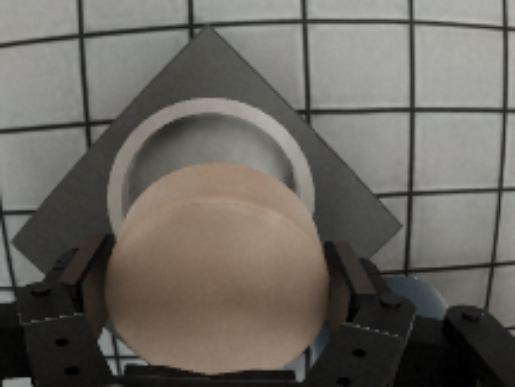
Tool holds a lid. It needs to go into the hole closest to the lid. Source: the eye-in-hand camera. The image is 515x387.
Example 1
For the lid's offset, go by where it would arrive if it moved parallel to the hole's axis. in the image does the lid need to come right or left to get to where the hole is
left
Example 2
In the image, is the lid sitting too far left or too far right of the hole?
Right
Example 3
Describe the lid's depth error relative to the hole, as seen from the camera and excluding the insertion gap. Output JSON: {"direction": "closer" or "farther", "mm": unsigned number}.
{"direction": "farther", "mm": 8.8}
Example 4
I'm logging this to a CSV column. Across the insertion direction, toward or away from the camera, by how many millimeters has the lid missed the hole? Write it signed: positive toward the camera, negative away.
-8.8
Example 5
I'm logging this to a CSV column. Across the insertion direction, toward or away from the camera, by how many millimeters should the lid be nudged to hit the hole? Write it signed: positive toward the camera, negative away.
8.8
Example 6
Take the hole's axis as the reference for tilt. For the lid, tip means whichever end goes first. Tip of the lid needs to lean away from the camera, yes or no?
Yes
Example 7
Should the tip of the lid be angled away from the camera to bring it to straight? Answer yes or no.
yes
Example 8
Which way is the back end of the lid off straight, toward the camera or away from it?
Away from the camera, by 11°.
